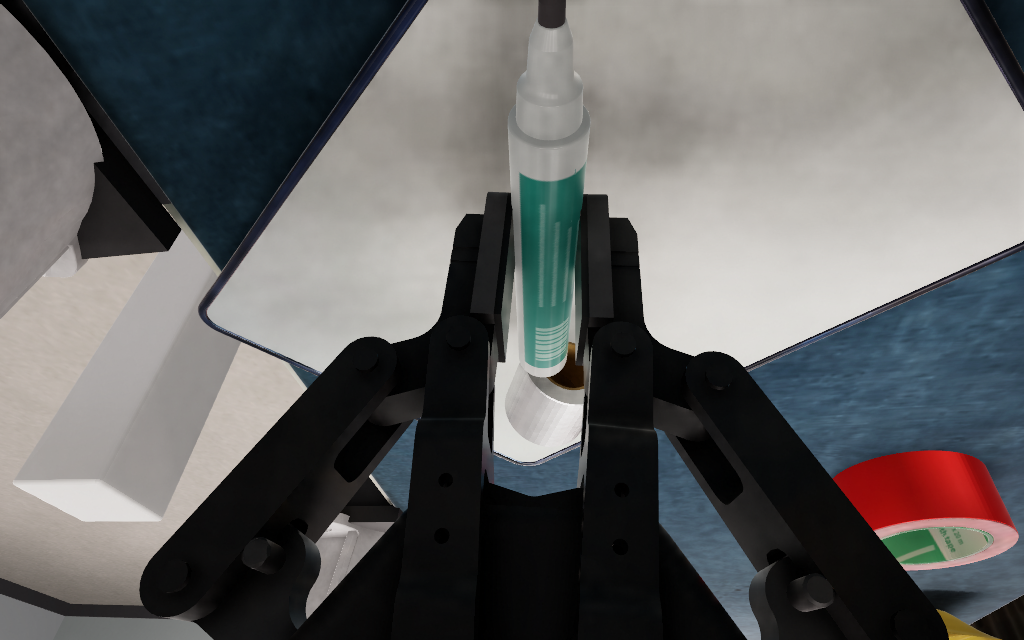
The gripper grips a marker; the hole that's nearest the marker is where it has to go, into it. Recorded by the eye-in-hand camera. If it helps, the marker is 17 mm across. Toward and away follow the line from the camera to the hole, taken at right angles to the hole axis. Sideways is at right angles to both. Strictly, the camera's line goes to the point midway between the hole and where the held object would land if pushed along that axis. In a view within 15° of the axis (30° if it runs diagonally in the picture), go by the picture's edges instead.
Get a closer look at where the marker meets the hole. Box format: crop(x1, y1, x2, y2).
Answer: crop(460, 230, 680, 450)
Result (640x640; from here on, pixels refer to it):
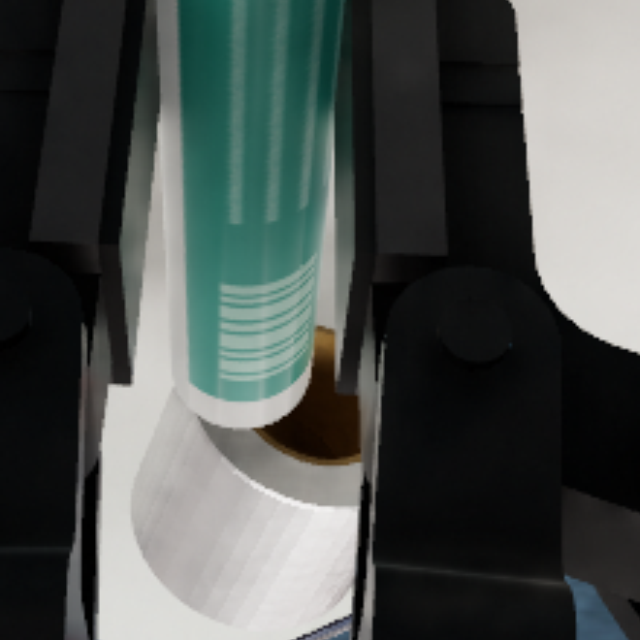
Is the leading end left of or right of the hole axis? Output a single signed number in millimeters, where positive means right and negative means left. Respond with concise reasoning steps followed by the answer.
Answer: Leading end at [240, 366], hole at [315, 392]
Gap along the axis ≈ 7.1 mm
Pushed straight in, it lands at [226, 398]
Its miss has a component of 77.4 px left
Scale that way ≈ 7.99 px/mm
Offset = 77.4 / 7.99 = 9.7 mm
Answer: -9.7
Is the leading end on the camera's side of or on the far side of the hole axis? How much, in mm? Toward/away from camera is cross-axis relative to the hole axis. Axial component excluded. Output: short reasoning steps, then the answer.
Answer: Leading end at [240, 366], hole at [315, 392]
Gap along the axis ≈ 7.1 mm
Pushed straight in, it lands at [226, 398]
Its miss has a component of 45.8 px towards the camera
Scale that way ≈ 6.28 px/mm
Offset = 45.8 / 6.28 = 7.3 mm
Answer: 7.3 mm to the camera's side
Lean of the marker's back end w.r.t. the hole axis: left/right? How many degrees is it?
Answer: 10° left
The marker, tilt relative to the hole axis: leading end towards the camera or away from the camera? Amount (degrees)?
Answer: 13° away
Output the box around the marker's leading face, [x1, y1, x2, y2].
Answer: [171, 306, 311, 430]
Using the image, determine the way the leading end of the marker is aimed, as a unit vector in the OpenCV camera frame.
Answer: [0.03, 0.51, 0.86]
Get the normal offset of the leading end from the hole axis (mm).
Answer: 12.1
